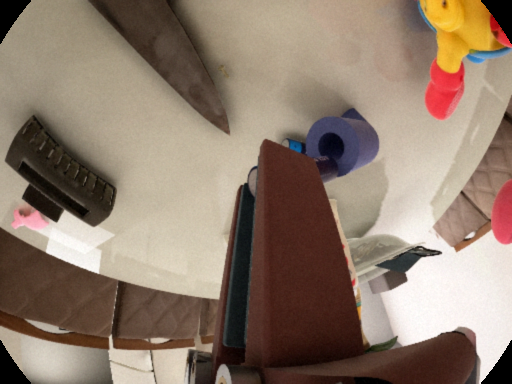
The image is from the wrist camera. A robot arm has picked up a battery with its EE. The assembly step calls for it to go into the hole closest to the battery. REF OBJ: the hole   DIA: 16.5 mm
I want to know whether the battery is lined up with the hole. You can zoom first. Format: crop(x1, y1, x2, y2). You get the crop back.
crop(270, 110, 380, 220)
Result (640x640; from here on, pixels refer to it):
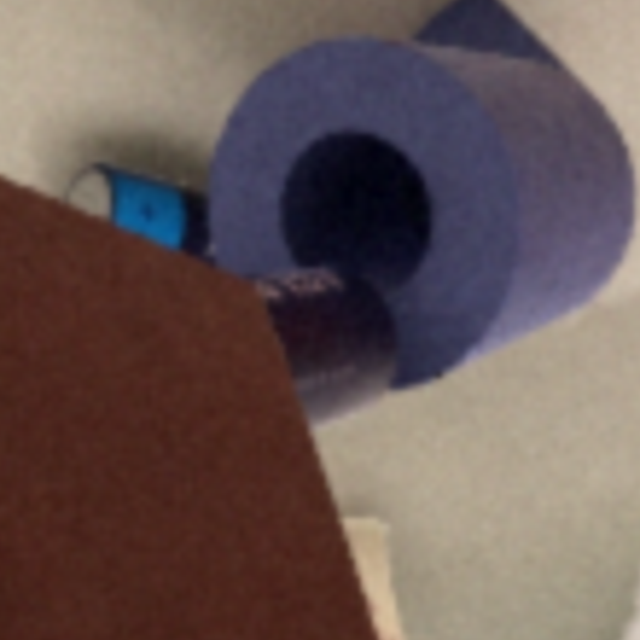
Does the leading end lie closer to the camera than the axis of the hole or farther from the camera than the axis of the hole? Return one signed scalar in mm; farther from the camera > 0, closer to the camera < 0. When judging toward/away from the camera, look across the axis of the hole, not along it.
1.8
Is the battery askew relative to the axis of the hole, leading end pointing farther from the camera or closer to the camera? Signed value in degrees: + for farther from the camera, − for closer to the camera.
-1
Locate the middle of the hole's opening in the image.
x=353, y=216
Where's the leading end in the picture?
x=333, y=342
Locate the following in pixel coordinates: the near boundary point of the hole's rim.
x=428, y=194
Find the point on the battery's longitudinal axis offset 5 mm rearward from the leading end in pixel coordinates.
x=306, y=348
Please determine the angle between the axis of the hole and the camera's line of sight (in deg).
27
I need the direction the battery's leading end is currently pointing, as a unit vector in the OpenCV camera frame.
[0.76, -0.20, 0.62]
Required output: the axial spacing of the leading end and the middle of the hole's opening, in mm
7.3
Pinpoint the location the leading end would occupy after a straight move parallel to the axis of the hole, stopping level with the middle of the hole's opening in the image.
x=367, y=330
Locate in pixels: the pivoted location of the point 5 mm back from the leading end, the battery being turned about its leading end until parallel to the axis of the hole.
x=308, y=351
